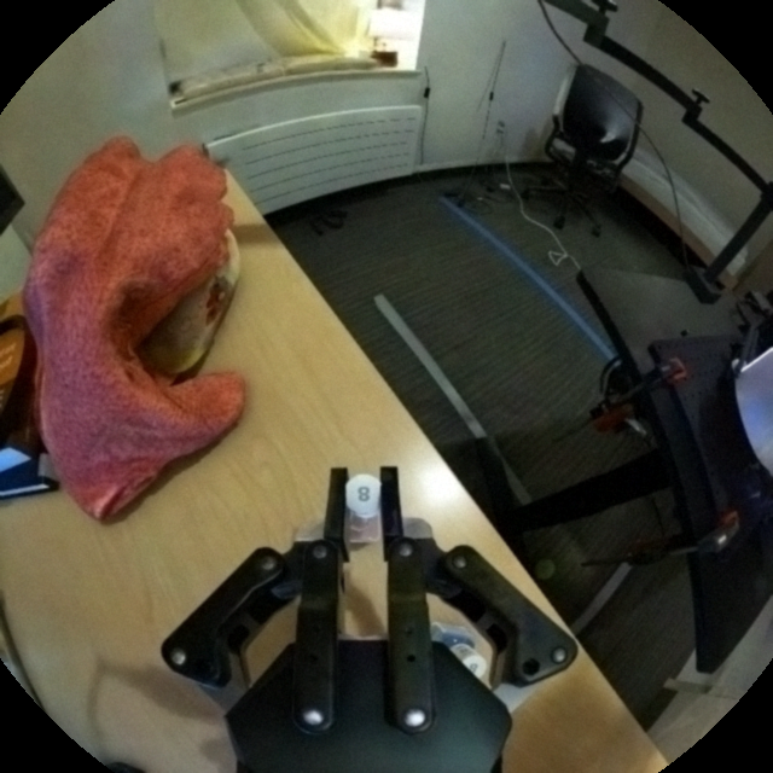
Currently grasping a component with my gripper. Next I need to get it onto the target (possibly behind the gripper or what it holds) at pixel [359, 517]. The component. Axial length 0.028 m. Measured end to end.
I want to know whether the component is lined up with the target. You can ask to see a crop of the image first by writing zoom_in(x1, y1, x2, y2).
zoom_in(270, 440, 400, 570)
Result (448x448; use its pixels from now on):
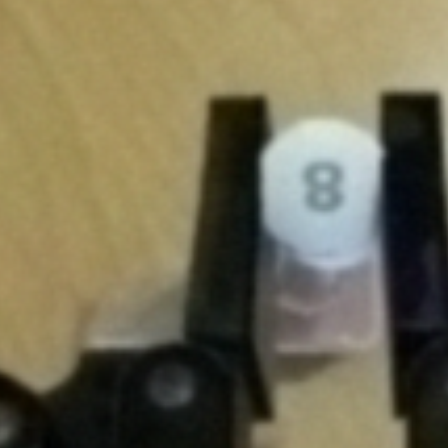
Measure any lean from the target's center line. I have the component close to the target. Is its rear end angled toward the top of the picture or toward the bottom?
Bottom
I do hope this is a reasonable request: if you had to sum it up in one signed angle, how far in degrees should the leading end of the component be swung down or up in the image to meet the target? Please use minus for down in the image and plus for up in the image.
-2.3°
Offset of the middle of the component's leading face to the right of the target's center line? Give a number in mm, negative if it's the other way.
3
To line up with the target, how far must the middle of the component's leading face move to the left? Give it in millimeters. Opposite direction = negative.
3
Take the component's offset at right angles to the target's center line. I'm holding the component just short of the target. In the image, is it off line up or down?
up
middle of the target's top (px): (307, 268)
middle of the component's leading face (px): (331, 208)
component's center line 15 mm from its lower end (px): (327, 197)
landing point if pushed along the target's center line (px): (327, 227)
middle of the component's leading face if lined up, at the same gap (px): (308, 255)
